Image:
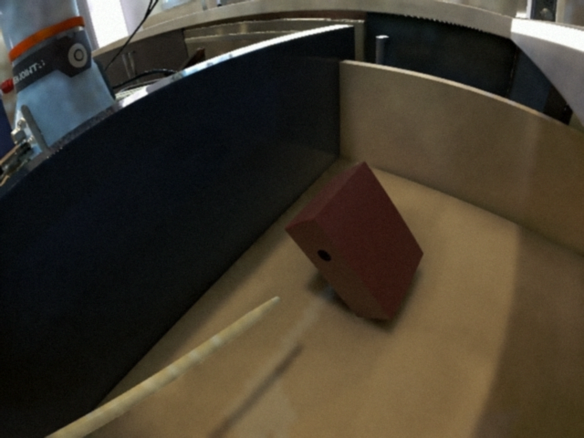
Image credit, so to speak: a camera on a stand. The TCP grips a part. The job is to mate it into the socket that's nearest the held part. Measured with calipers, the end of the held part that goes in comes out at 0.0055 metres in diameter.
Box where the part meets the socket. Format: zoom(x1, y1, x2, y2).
zoom(230, 200, 370, 340)
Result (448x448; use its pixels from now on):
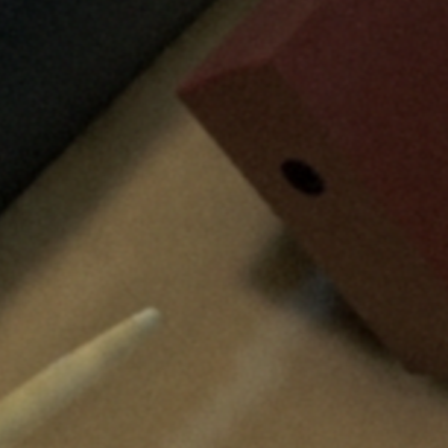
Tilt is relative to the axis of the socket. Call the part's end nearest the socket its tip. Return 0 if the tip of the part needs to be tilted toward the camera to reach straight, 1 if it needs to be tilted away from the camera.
0
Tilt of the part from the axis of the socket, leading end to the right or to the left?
right
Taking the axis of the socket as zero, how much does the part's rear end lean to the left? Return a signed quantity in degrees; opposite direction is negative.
11
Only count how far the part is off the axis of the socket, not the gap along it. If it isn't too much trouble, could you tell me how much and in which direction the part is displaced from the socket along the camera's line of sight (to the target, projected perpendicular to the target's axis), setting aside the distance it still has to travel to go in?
1.5 mm toward the camera
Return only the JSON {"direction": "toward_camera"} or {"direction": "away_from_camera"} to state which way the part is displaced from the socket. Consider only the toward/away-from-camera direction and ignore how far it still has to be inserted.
{"direction": "toward_camera"}
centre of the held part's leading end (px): (157, 313)
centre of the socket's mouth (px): (302, 177)
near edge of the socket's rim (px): (311, 167)
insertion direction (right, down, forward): [0.59, -0.61, 0.53]
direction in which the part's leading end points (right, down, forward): [0.67, -0.37, 0.64]
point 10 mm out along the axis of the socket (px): (266, 222)
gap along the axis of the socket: 32.4 mm
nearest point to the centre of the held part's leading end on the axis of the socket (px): (176, 333)
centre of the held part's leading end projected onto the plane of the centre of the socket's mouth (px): (286, 158)
